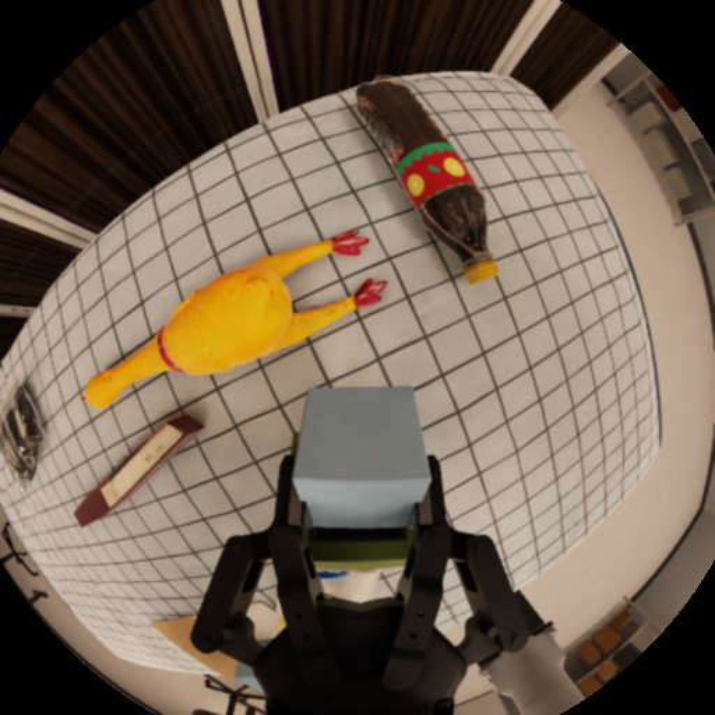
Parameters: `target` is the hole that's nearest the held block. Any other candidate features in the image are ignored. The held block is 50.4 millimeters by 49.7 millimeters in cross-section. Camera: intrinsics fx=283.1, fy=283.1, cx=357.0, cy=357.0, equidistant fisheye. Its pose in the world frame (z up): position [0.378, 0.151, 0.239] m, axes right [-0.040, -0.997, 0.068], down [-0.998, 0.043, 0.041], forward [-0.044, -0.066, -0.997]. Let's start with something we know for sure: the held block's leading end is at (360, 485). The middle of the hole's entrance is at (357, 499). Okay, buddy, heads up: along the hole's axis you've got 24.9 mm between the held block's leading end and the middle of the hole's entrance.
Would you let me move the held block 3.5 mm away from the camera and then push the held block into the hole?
Not yet. Tilt the held block's tail end 4° right, pivoting on its leading end. Then make that move, and slide it straight in.
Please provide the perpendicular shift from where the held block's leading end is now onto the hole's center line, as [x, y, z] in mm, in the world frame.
[1.8, -1.0, -2.8]
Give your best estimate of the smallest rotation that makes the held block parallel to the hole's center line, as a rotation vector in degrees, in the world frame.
[3, 1, -4]
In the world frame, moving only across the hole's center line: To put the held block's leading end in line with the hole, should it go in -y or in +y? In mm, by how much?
-y, 1.0 mm
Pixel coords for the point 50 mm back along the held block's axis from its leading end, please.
(360, 428)
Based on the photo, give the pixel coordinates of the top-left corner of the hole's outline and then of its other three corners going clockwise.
(317, 463), (394, 464), (403, 536), (313, 537)
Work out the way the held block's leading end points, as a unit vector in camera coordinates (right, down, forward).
[0.00, 0.80, 0.60]
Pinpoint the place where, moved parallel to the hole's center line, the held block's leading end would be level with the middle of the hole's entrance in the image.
(356, 504)
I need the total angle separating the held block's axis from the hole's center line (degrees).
5°
